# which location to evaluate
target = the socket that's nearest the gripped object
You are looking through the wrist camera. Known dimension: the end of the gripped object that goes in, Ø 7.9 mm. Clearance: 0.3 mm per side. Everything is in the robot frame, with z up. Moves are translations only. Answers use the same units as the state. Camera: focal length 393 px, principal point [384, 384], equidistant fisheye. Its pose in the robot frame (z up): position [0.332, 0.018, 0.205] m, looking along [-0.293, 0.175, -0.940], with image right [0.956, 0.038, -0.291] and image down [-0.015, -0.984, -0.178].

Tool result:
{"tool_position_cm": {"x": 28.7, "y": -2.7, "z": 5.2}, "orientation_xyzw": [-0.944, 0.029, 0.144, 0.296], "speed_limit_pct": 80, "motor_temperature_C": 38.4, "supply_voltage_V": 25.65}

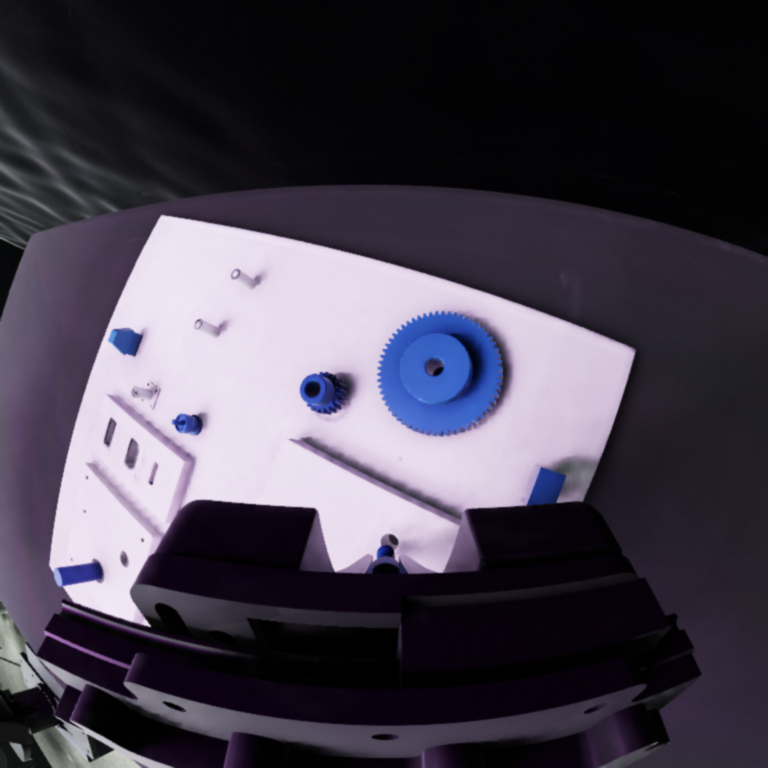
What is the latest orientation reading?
[-0.944, 0.029, 0.144, 0.296]
